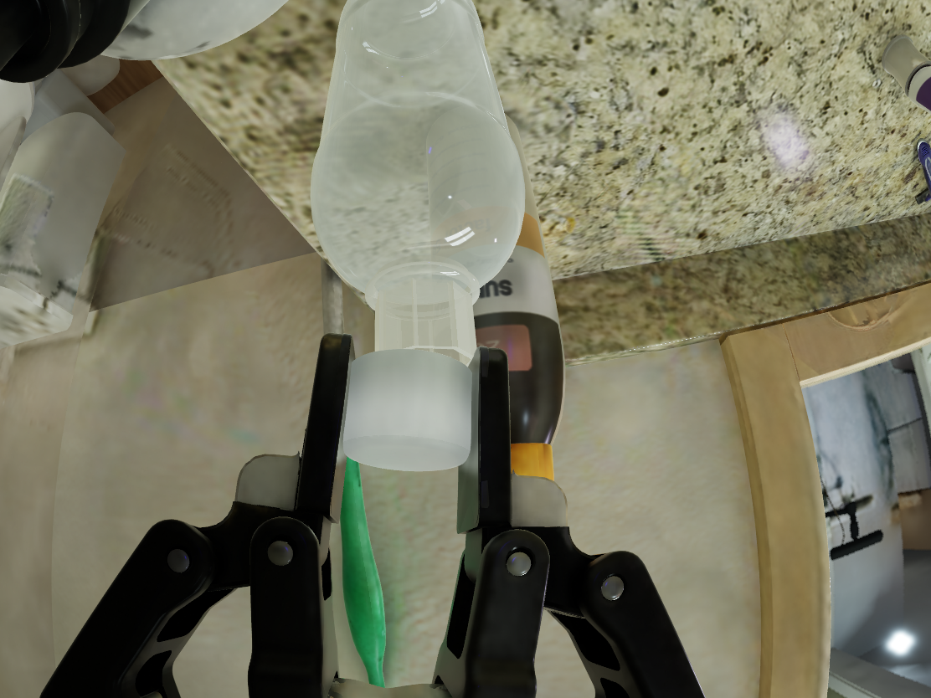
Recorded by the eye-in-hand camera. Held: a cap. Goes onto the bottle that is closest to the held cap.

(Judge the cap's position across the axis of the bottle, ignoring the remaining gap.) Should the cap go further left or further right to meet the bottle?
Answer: right
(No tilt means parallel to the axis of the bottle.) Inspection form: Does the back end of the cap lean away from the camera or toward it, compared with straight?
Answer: The back end leans 6° toward the camera.
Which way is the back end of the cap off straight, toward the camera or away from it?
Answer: Toward the camera, by 6°.
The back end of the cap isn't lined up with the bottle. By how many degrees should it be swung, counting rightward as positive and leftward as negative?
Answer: +5°
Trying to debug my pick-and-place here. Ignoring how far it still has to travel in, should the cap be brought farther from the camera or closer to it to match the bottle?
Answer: Closer
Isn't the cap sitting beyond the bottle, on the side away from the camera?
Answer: Yes
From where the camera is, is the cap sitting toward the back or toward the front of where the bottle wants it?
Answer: back
